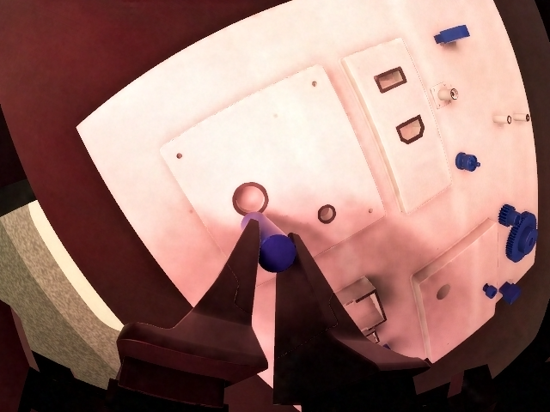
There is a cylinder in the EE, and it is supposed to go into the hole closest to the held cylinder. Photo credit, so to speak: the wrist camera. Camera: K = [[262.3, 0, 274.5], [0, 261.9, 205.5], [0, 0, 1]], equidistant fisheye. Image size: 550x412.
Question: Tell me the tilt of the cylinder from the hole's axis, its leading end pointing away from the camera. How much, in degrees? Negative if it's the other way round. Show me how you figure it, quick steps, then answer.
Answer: Leading end at (254, 225)
30 mm back along its center line: (266, 240)
If it were straight, that would be at (258, 247)
The difference has a component of 6.2 px toward the camera
At about 1.97 px/mm, that's 6.2 / 1.97 = 3.1 mm
Its back end leans asin(3.1 / 30) = 6° that way, so its leading end points away from the camera
=> 6

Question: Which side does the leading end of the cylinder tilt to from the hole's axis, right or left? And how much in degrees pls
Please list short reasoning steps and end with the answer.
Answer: Leading end at (254, 225)
30 mm back along its center line: (266, 240)
If it were straight, that would be at (258, 247)
The difference has a component of 9.3 px right
At about 2.18 px/mm, that's 9.3 / 2.18 = 4.3 mm
Its back end leans asin(4.3 / 30) = 8° that way, so its leading end points left
=> 8° left

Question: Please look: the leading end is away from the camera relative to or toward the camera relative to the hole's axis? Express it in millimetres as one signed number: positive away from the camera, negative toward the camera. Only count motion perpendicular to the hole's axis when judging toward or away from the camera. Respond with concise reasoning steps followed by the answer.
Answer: Leading end at (254, 225), hole at (250, 200)
Gap along the axis ≈ 13.1 mm
Pushed straight in, it lands at (253, 217)
Its miss has a component of 18.0 px away from the camera
Scale that way ≈ 1.57 px/mm
Offset = 18.0 / 1.57 = 11.5 mm
=> 11.5

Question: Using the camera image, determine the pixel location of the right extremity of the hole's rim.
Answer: (264, 198)

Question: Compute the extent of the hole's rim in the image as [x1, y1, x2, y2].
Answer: [236, 186, 264, 213]

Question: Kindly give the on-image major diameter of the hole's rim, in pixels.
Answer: 29

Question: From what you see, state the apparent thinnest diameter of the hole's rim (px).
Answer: 27

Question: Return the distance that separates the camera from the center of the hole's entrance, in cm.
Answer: 15.8 cm

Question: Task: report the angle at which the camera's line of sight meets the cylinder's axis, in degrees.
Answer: 17

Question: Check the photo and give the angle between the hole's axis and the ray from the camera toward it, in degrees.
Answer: 15

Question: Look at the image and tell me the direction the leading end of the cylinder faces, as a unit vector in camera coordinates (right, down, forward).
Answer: [-0.25, -0.15, 0.96]
